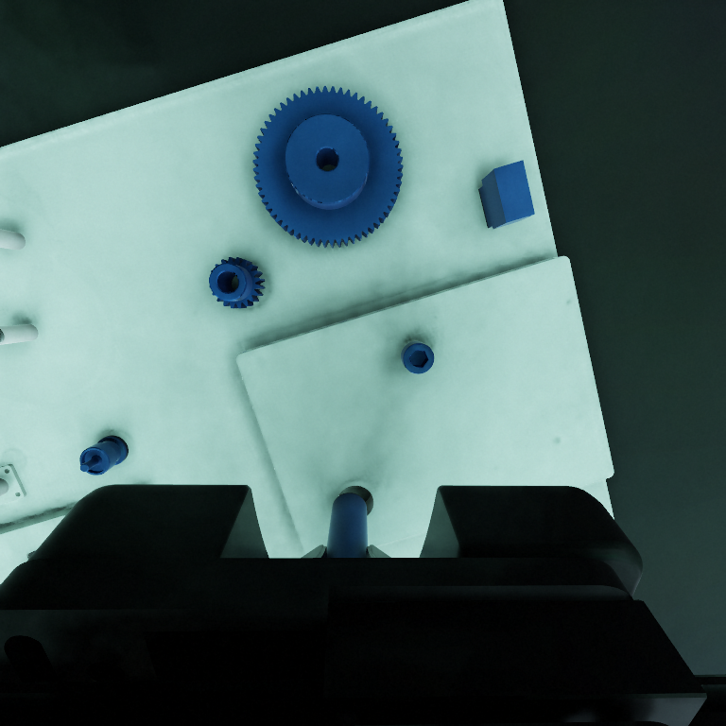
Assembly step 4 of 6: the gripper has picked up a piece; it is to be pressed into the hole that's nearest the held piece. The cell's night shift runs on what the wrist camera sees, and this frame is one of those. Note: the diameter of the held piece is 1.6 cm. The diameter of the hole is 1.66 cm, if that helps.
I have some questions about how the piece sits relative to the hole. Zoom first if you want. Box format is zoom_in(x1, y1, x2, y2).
zoom_in(300, 450, 420, 570)
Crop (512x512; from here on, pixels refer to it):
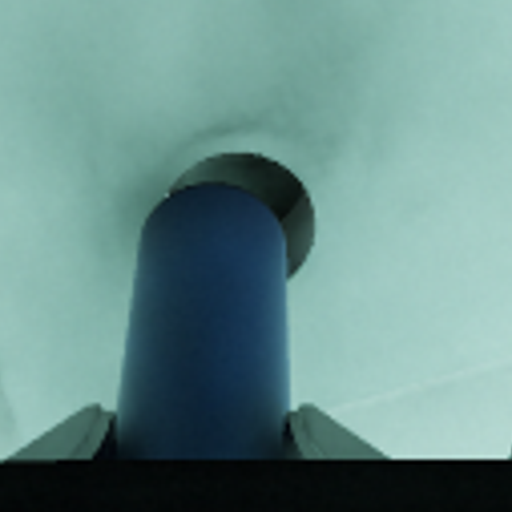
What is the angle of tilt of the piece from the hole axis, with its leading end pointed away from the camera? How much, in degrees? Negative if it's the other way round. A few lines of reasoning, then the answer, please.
If it were straight, the piece would be seen about 29° from end-on
It's seen about 28° from end-on
Its back end leans 29 - 28 = 1° towards the camera, so its leading end points away from the camera
Answer: 1
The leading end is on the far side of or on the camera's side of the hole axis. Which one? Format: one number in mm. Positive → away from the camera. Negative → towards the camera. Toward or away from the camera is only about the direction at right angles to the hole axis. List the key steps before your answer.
Leading end at (212, 249), hole at (237, 226)
Gap along the axis ≈ 1.5 mm
Pushed straight in, it lands at (212, 242)
Its miss has a component of 15.5 px away from the camera
Scale that way ≈ 8.6 px/mm
Offset = 15.5 / 8.6 = 1.8 mm
Answer: 1.8
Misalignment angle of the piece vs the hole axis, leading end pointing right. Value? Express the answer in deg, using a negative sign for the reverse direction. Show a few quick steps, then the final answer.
Leading end at (212, 249)
30 mm back along its center line: (203, 416)
If it were straight, that would be at (211, 417)
The difference has a component of 8.3 px left
At about 11.03 px/mm, that's 8.3 / 11.03 = 0.8 mm
Its back end leans asin(0.8 / 30) = 2° that way, so its leading end points right
Answer: 2
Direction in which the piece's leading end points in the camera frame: [-0.01, -0.15, 0.99]
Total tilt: 1°
